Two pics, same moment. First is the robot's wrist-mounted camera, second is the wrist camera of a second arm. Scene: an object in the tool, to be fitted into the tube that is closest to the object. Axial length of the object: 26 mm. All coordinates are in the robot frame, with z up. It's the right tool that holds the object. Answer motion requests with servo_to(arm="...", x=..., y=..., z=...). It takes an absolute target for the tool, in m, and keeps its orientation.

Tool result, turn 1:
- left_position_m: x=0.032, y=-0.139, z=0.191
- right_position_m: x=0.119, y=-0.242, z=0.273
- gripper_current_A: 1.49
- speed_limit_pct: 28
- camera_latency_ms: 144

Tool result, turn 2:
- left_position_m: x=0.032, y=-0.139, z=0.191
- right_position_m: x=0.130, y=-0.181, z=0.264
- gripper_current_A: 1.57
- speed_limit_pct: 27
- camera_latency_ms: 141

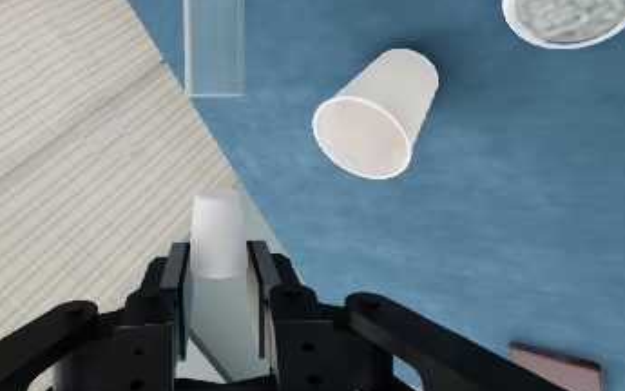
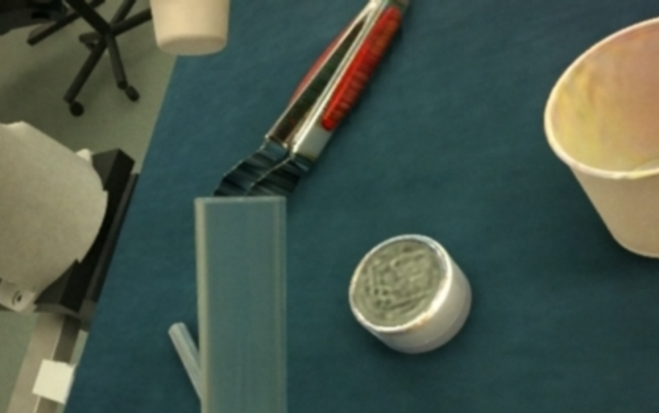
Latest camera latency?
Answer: 141 ms

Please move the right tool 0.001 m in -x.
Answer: servo_to(arm="right", x=0.129, y=-0.181, z=0.264)
